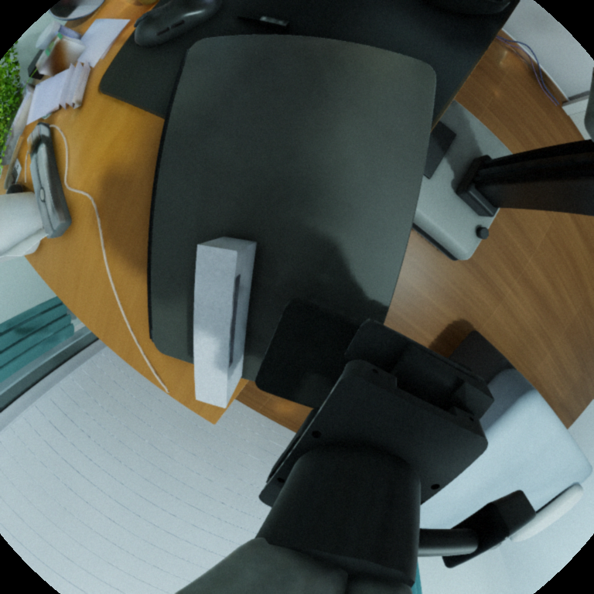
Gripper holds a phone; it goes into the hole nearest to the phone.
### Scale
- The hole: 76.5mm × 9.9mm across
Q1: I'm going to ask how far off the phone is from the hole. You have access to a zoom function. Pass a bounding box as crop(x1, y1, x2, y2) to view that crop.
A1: crop(160, 240, 370, 450)
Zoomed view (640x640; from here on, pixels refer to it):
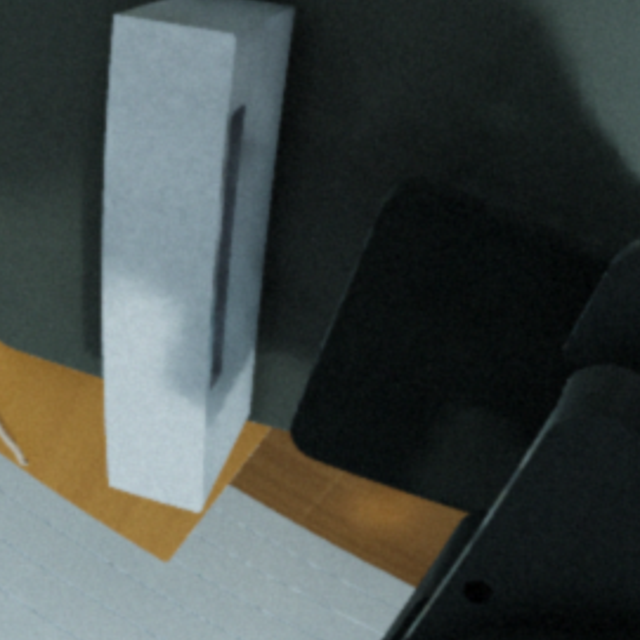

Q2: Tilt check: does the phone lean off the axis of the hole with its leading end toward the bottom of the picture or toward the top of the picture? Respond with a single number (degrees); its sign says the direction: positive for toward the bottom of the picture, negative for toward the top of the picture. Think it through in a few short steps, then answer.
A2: Leading end at (333, 318)
50 mm back along its center line: (538, 394)
If it were straight, that would be at (555, 362)
The difference has a component of 36.2 px toward the bottom of the picture
At about 4.39 px/mm, that's 36.2 / 4.39 = 8.2 mm
Its back end leans asin(8.2 / 50) = 9° that way, so its leading end points toward the top of the picture
So: -9

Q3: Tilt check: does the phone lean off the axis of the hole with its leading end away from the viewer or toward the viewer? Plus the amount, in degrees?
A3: Toward, 8°
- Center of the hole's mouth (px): (224, 257)
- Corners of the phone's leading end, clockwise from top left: (391, 178), (387, 194), (284, 437), (291, 415)
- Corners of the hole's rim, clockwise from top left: (232, 113), (245, 102), (221, 373), (209, 392)
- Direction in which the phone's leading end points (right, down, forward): [-0.92, -0.38, -0.07]
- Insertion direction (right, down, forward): [-0.98, -0.20, 0.04]
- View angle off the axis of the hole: 75°
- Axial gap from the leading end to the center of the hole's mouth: 31.1 mm
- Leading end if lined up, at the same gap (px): (347, 284)
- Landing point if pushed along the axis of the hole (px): (201, 287)
